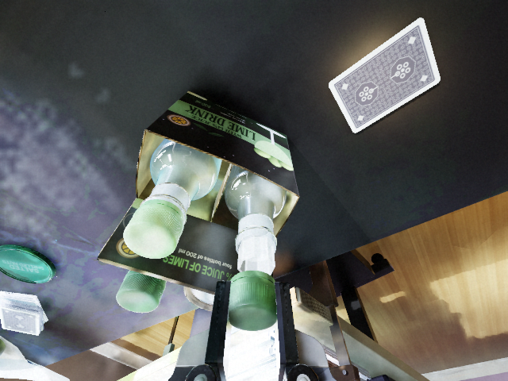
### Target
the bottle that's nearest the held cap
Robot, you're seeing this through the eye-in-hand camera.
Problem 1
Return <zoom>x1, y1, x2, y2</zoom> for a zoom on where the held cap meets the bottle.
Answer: <zoom>200, 230, 300, 330</zoom>
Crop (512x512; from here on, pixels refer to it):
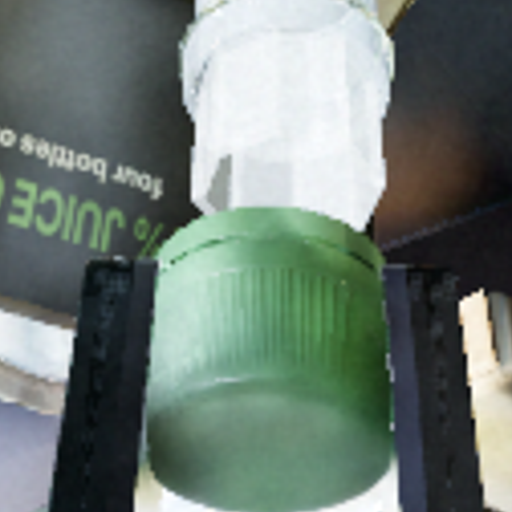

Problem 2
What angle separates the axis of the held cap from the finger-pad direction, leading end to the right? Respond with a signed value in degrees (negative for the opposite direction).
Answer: 0

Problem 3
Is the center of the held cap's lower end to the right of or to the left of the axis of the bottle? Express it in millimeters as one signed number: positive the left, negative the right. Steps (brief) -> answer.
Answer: Leading end at [269, 278], bottle at [287, 191]
Gap along the axis ≈ 5.9 mm
Pushed straight on, it lands at [269, 230]
Its miss has a component of 17.4 px to the left
Scale that way ≈ 9.22 px/mm
Offset = 17.4 / 9.22 = 1.9 mm
Final answer: 1.9

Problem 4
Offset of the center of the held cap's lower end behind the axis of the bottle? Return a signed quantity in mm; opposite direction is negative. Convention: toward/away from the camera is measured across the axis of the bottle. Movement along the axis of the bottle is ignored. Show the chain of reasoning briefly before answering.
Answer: Leading end at [269, 278], bottle at [287, 191]
Gap along the axis ≈ 5.9 mm
Pushed straight on, it lands at [269, 230]
Its miss has a component of 39.3 px away from the viewer
Scale that way ≈ 5.88 px/mm
Offset = 39.3 / 5.88 = 6.7 mm
Final answer: 6.7
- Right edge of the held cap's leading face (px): [387, 278]
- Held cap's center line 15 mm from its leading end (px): [268, 418]
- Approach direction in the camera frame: [0.00, -0.56, 0.83]
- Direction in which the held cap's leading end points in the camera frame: [0.00, -0.56, 0.83]
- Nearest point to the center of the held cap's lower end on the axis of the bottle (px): [287, 239]
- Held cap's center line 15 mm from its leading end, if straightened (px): [268, 418]
